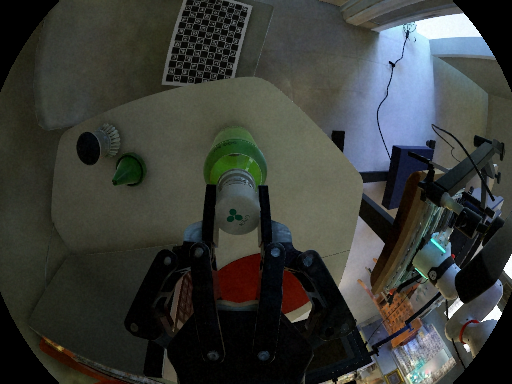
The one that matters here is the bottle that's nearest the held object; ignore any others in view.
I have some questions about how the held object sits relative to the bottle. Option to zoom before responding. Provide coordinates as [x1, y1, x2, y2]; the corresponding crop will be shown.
[210, 140, 310, 240]
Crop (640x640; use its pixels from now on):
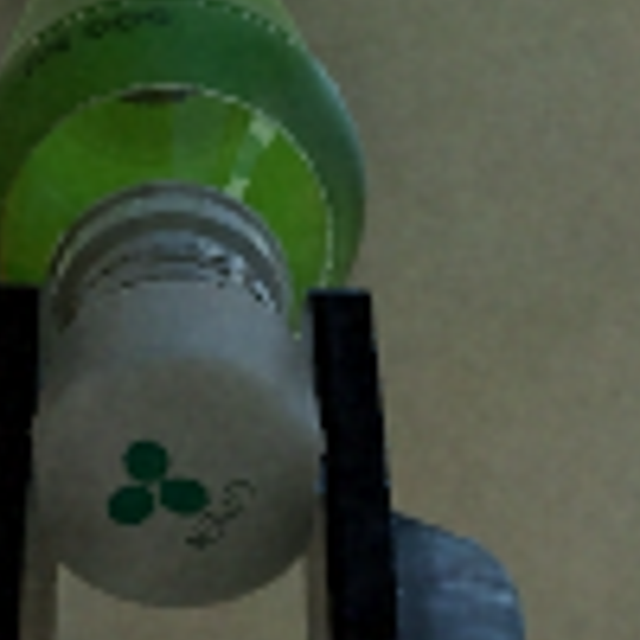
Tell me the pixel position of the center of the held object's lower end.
(179, 404)
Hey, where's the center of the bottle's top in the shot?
(172, 370)
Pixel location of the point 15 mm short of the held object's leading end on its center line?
(176, 479)
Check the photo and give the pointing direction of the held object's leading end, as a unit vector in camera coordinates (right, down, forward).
[-0.06, -0.43, 0.90]
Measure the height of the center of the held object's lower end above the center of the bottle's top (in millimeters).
12.1 mm
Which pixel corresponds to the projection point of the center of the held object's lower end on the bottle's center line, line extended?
(176, 422)
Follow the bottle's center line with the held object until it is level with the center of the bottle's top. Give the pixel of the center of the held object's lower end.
(175, 353)
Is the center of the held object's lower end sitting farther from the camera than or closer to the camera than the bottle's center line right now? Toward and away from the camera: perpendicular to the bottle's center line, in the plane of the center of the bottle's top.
closer
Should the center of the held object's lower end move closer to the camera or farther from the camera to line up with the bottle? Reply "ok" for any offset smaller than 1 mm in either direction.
farther
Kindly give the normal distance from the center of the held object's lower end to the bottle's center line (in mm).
2.2 mm
